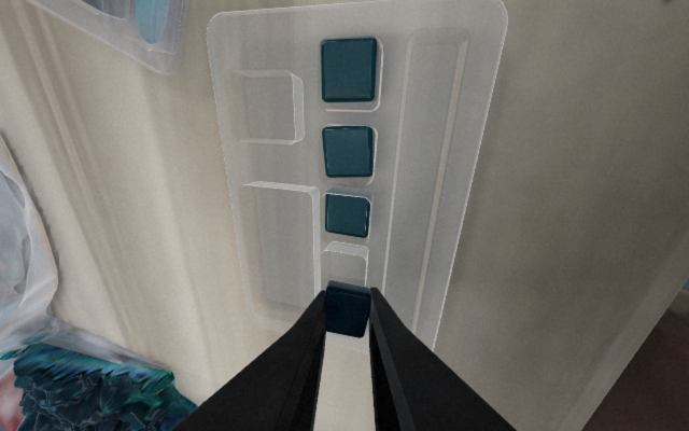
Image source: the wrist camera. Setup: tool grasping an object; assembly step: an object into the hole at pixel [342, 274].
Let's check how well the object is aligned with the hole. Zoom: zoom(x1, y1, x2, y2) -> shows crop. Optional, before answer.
zoom(270, 210, 410, 350)
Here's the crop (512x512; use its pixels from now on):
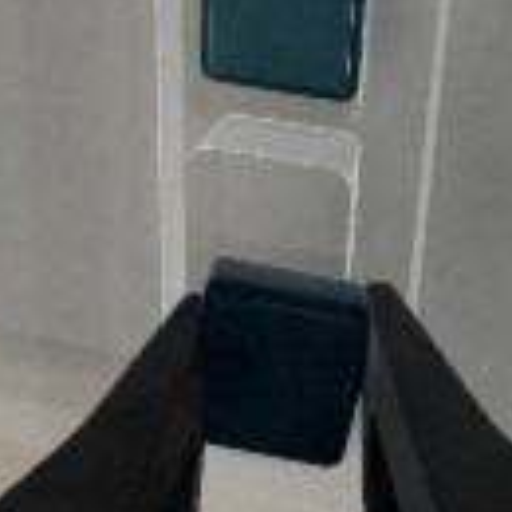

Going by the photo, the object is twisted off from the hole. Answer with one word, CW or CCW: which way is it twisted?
CW

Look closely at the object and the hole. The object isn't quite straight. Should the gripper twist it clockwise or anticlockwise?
anticlockwise

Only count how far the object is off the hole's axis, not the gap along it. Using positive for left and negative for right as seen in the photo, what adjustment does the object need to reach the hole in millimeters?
+6.2 mm

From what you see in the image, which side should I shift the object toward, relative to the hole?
The left

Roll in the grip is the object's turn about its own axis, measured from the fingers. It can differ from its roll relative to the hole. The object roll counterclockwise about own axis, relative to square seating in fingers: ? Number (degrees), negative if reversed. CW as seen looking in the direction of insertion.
-10.2

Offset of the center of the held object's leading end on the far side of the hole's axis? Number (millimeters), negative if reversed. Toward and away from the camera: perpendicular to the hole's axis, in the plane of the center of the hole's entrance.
8.1

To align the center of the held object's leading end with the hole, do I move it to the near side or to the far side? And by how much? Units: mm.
8.1 mm to the near side

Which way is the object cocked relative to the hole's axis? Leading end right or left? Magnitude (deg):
8.6 degrees left

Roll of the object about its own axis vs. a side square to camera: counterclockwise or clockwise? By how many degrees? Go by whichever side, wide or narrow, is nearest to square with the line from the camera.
11.2 degrees clockwise

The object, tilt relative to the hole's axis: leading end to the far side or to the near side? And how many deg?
17.3 degrees to the far side

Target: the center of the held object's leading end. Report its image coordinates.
[275, 338]

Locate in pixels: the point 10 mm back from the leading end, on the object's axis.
[274, 381]

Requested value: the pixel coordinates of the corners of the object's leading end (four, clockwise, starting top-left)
[212, 247], [372, 280], [336, 427], [181, 396]

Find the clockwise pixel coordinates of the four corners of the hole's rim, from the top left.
[182, 145], [355, 173], [343, 324], [183, 292]

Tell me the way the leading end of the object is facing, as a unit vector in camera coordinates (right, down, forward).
[0.01, -0.14, 0.99]

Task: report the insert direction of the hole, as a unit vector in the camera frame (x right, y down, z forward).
[0.25, -0.35, 0.90]

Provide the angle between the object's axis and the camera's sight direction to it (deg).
27.5

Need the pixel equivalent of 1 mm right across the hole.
7.7

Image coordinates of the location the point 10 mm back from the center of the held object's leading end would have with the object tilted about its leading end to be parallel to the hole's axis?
[254, 397]

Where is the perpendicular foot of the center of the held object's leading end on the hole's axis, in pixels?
[248, 271]

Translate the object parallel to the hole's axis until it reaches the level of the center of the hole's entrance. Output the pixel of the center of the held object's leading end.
[289, 301]

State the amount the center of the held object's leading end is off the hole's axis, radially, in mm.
10.2
